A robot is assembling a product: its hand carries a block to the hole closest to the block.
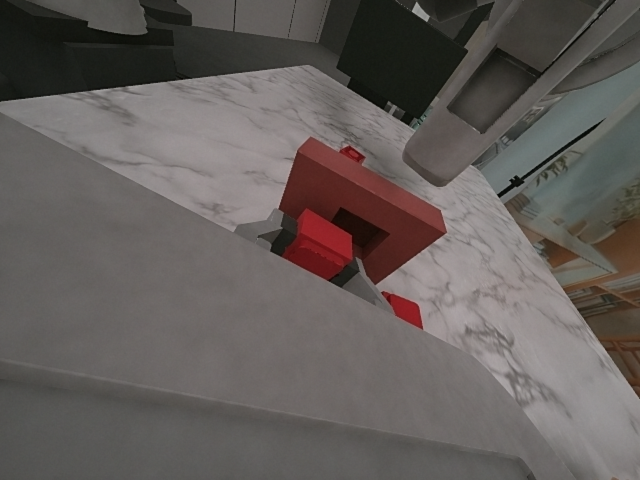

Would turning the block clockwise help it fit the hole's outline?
No.

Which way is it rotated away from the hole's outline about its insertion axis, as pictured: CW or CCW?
CW

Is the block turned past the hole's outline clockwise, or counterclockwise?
clockwise

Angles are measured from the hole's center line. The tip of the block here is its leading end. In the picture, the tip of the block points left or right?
left

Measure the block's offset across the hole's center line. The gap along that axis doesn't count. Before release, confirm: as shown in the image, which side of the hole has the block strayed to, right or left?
Left

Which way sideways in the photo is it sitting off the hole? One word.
left

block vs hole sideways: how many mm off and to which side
21.3 mm, left
